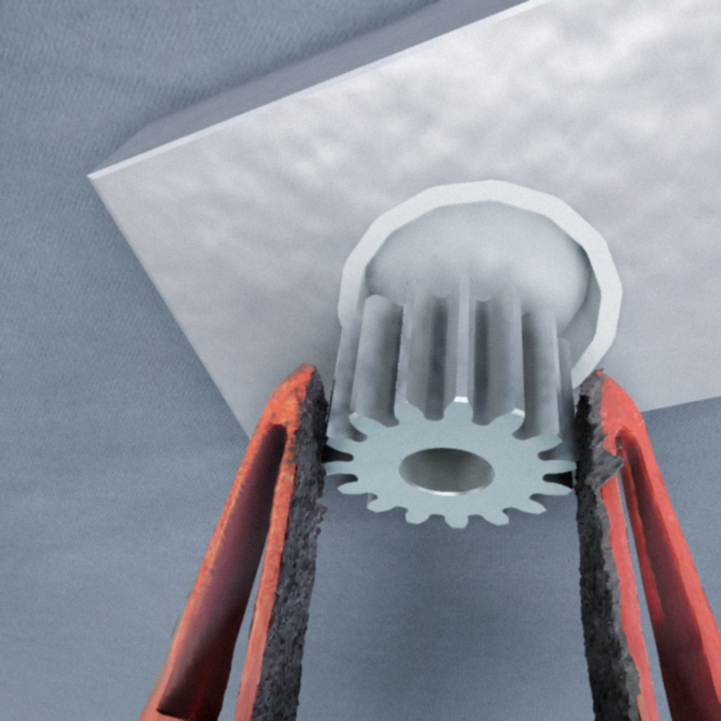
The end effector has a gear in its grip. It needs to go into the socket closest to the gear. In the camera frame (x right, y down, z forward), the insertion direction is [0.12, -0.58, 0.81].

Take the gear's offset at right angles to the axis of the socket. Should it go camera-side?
Yes.

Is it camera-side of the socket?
No.

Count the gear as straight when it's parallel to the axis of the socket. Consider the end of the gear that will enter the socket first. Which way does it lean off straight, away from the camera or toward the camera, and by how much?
Toward the camera, 16.2°

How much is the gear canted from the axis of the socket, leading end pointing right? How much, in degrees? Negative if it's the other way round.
+0.8
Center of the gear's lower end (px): [451, 354]
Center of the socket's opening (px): [475, 314]
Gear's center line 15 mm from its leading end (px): [448, 421]
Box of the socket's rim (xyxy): [356, 200, 600, 406]
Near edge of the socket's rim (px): [478, 200]
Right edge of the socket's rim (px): [600, 314]
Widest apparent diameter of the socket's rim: 245 px
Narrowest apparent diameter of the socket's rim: 205 px
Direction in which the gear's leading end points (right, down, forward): [0.11, -0.78, 0.61]
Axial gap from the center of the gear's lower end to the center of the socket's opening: 1.2 cm
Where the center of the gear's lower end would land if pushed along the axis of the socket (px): [452, 319]
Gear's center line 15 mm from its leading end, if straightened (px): [449, 404]
